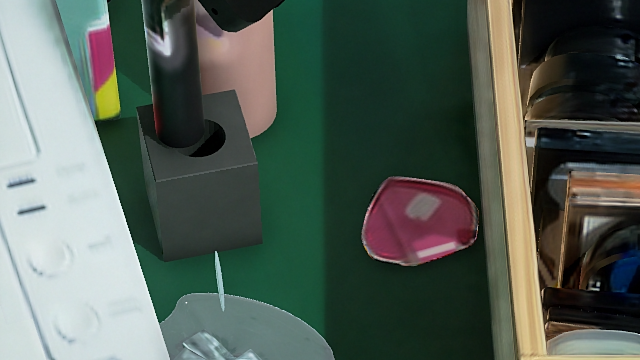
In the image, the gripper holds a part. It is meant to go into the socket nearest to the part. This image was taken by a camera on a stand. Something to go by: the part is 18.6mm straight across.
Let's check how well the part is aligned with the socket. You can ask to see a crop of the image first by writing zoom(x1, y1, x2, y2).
zoom(80, 10, 270, 200)
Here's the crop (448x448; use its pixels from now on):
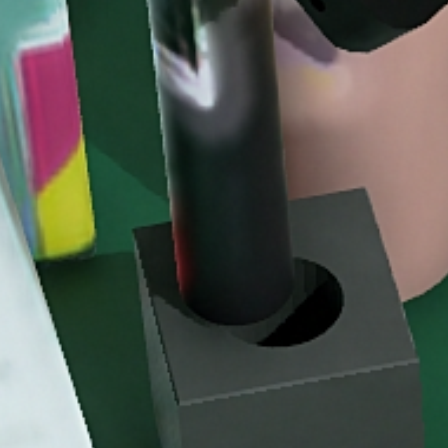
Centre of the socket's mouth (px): (279, 301)
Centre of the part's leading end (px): (237, 287)
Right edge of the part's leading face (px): (295, 282)
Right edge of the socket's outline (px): (343, 295)
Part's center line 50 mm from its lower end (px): (214, 57)
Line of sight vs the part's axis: 45°
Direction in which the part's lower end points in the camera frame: [0.02, 0.69, 0.72]
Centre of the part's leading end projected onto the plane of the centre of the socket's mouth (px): (238, 292)
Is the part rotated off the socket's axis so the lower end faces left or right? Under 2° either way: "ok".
ok
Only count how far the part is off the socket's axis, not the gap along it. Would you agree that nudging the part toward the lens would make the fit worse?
No
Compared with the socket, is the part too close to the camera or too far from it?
Too far
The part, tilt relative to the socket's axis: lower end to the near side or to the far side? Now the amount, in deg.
0°
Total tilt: 0°
